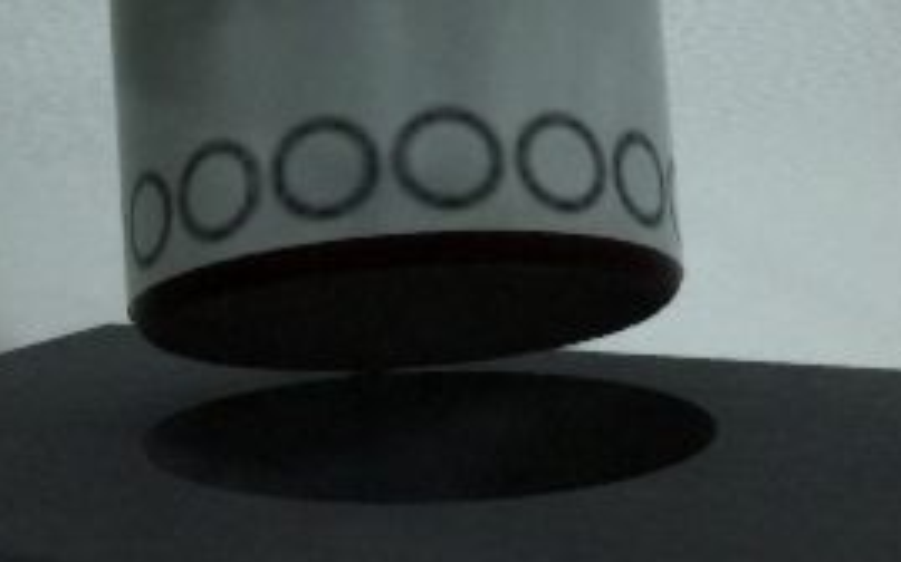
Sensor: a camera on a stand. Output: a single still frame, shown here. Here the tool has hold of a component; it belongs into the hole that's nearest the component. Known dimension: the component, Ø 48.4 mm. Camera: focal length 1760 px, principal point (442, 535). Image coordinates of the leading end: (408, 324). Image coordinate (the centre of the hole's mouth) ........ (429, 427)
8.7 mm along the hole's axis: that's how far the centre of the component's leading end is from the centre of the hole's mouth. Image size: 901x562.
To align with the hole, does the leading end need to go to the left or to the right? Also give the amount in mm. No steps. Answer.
right, 1.5 mm

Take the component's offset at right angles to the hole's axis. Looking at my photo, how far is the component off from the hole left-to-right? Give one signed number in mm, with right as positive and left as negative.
-1.5 mm

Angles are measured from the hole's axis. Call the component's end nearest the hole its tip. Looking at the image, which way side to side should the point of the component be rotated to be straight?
Left

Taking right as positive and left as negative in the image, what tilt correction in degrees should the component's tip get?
-2°

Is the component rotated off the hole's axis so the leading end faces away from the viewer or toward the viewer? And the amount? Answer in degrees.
toward, 21°

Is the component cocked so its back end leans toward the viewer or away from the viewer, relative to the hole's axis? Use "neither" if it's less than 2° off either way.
away

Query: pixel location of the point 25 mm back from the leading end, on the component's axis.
(388, 48)

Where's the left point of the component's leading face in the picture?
(137, 344)

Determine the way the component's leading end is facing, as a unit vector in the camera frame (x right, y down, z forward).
[0.07, 0.99, -0.08]

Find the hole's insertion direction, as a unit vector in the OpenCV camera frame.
[0.03, 0.96, 0.29]

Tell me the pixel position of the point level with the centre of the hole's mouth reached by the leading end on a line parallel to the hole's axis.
(412, 421)

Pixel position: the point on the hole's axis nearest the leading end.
(426, 328)

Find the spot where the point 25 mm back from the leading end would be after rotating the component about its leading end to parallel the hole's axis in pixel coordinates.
(398, 28)
